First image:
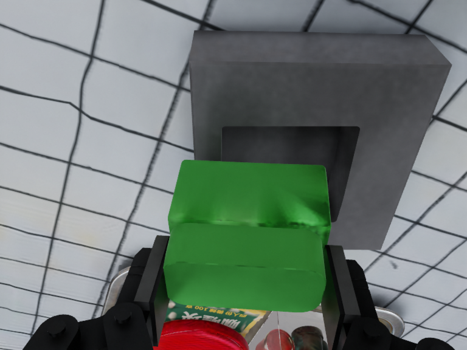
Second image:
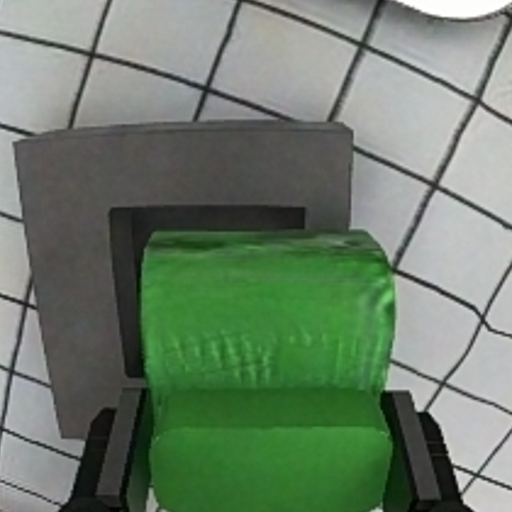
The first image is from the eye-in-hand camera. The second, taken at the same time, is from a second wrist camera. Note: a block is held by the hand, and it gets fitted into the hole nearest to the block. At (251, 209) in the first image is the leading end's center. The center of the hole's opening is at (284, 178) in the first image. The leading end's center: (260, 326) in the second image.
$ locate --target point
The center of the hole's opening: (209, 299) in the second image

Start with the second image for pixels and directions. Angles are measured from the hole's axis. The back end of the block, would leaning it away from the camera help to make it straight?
Yes

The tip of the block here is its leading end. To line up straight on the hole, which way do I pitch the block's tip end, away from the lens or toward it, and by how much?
Toward the lens, 2.0°

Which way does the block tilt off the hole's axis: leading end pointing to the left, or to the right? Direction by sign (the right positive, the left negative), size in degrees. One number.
-3.8

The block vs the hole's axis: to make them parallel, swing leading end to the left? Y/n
no

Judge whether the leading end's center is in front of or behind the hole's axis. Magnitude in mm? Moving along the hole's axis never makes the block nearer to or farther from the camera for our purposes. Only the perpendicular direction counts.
in front, 4 mm

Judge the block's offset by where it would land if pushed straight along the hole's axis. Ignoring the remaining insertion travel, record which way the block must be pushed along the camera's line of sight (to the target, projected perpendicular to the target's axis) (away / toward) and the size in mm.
Away, 4 mm

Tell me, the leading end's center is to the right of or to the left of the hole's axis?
right

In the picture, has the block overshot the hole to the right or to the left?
It has overshot to the right.

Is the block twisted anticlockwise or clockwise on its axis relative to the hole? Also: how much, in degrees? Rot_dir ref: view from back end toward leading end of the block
anticlockwise, 0.3°
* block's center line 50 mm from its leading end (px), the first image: (246, 299)
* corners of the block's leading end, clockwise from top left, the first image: (181, 156), (327, 163), (308, 253), (190, 246)
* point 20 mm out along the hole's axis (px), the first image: (288, 204)
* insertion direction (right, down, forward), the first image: [0.00, -0.65, 0.76]
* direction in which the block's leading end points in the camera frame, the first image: [0.07, -0.66, 0.75]
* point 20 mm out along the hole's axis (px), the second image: (201, 322)
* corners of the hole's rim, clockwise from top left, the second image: (106, 207), (310, 206), (302, 384), (124, 378)
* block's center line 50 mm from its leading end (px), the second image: (266, 412)
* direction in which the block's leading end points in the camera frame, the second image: [0.08, -0.49, 0.87]
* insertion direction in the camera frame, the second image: [0.15, -0.50, 0.85]
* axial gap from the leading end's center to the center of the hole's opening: 23 mm
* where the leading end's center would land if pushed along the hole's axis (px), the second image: (262, 298)
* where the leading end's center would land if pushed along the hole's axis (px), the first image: (249, 178)

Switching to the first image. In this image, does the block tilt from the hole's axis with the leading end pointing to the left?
no
